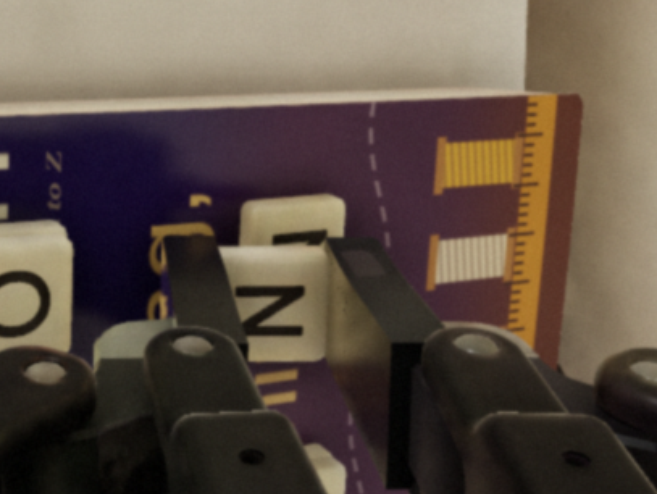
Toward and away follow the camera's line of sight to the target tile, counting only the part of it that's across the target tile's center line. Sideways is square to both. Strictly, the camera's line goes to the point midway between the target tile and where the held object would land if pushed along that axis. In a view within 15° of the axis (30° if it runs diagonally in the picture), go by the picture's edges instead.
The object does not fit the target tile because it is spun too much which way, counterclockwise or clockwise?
counterclockwise
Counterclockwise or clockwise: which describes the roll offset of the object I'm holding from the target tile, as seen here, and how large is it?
Counterclockwise, 3°.
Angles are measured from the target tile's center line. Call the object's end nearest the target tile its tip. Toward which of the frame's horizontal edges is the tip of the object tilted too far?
Toward the top edge
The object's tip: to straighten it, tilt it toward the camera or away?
Toward, by 16°.
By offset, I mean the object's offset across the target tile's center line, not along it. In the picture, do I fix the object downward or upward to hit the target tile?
Fix it upward in the picture.
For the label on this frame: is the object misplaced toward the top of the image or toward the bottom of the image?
Bottom
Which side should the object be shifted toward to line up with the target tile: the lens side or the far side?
the far side
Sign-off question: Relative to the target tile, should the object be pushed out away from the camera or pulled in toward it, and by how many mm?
Out away from the camera, 6.5 mm
